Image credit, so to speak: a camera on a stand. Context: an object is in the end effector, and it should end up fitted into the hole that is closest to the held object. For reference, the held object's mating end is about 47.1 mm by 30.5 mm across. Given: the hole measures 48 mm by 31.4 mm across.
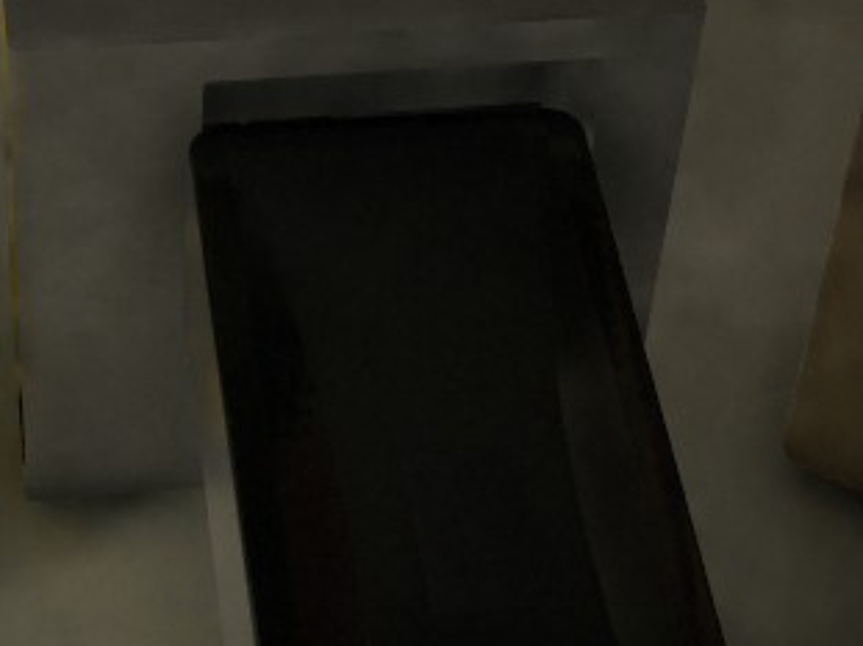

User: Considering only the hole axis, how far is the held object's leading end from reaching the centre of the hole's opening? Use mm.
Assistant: 2.2 mm
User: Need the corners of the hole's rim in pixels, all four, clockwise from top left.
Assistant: (201, 82), (606, 57), (578, 238), (197, 266)
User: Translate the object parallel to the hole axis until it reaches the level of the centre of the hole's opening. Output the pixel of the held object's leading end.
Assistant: (372, 191)
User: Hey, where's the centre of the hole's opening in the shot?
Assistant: (398, 163)
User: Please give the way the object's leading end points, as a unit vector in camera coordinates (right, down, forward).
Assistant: [-0.15, -0.69, 0.71]
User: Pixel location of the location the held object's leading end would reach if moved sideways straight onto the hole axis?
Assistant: (400, 176)
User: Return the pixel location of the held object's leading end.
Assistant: (375, 204)
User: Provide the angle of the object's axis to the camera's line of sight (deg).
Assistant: 46
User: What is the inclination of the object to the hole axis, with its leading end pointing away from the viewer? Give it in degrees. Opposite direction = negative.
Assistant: 1
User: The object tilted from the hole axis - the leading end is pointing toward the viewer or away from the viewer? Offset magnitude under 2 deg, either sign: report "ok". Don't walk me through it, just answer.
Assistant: ok
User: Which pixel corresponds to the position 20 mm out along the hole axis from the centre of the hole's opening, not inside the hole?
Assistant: (424, 286)
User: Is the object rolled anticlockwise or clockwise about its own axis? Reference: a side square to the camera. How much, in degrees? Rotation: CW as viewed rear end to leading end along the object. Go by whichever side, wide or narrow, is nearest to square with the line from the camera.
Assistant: 11 deg clockwise
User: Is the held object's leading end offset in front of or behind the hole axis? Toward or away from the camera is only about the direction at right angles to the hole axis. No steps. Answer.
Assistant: Behind
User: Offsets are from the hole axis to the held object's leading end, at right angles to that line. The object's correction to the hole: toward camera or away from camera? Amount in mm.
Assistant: Toward camera, 3.8 mm.
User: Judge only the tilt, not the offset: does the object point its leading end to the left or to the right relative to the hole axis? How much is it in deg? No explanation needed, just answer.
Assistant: 0 deg
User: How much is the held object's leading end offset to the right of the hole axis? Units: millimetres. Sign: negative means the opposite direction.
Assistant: -3.7
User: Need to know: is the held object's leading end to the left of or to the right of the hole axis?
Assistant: Left
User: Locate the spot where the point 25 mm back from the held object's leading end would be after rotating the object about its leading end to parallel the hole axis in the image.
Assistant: (407, 360)
